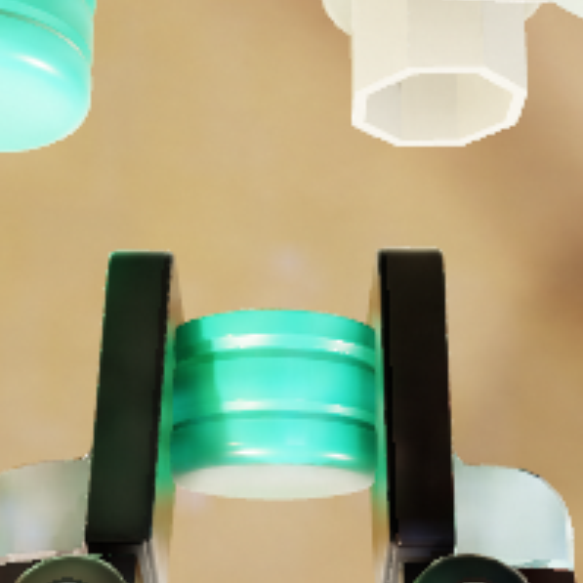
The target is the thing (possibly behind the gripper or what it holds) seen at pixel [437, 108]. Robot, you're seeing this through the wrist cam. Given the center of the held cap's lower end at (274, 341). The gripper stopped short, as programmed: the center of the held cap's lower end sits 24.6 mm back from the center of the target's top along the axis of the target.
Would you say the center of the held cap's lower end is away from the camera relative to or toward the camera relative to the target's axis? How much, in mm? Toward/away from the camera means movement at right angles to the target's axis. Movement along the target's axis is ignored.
Away, 9 mm
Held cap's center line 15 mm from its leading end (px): (273, 468)
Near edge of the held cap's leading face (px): (266, 307)
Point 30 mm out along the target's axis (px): (445, 363)
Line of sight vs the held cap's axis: 73°
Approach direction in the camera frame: [0.01, -0.97, 0.24]
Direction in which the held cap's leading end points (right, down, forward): [0.01, -0.97, 0.24]
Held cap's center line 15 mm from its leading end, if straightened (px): (273, 467)
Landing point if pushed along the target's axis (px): (274, 146)
